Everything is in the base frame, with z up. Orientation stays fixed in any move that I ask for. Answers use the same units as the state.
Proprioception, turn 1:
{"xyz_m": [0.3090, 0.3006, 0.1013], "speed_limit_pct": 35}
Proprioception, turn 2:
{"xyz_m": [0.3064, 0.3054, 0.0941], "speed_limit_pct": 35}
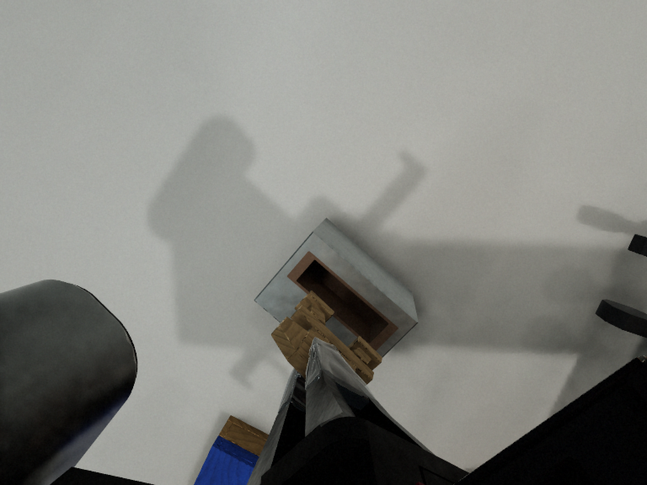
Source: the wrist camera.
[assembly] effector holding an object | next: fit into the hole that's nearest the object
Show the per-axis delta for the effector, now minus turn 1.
[-0.0026, 0.0048, -0.0072]
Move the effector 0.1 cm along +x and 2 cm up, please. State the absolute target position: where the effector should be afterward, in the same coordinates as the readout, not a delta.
[0.3074, 0.3054, 0.1141]
